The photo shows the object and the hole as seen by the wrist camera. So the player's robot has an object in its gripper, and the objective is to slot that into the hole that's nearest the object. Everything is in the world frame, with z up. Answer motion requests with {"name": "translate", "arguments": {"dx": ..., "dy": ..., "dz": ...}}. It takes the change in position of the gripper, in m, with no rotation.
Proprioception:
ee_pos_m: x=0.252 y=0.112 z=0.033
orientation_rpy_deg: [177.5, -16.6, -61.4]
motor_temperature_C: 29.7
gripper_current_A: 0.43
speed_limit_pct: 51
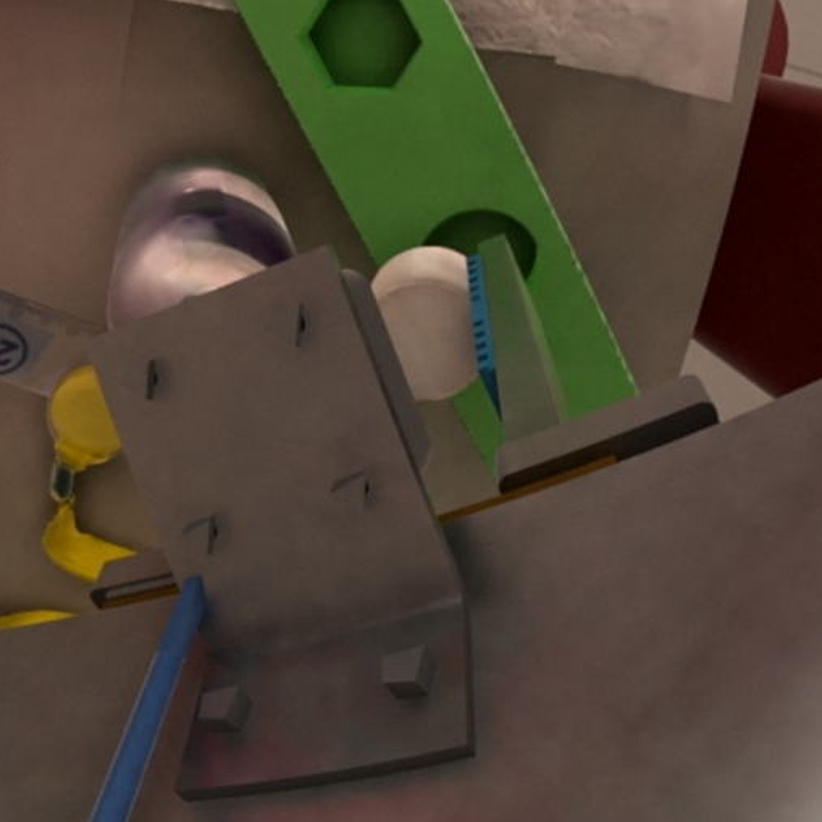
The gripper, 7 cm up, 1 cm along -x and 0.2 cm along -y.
{"name": "translate", "arguments": {"dx": -0.010, "dy": -0.002, "dz": 0.070}}
